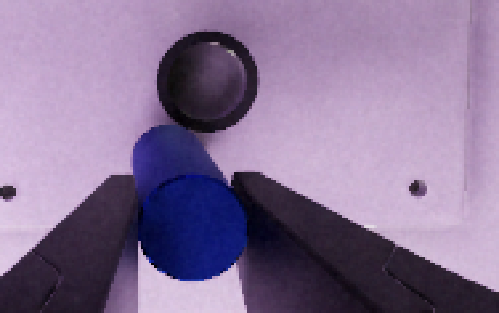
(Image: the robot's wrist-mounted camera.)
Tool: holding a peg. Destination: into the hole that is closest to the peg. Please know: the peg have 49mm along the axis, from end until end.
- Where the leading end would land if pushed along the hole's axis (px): (167, 158)
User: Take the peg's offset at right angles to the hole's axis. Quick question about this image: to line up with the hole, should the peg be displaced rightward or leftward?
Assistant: It should be displaced rightward.
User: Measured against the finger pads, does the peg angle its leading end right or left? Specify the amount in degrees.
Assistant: 0 deg
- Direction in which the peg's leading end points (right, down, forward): [0.04, -0.14, 0.99]
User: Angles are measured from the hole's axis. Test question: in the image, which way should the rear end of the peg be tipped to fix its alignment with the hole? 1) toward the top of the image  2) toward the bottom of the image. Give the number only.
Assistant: 1
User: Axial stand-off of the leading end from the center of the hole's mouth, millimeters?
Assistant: Hard to tell from nearly end-on: roughly 0 to 12 mm. A side view would settle it.
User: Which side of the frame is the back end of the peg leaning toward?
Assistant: Right
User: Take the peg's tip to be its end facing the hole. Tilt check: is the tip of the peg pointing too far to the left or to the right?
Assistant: left
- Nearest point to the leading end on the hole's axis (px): (208, 82)
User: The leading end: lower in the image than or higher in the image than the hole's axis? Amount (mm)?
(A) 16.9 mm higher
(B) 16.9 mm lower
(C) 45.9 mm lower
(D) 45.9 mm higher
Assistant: B
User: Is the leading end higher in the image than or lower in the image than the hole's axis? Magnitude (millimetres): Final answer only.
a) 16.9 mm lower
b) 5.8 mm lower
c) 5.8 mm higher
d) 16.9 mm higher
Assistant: a
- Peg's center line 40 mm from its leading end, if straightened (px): (178, 201)
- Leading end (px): (168, 160)
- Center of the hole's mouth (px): (207, 82)
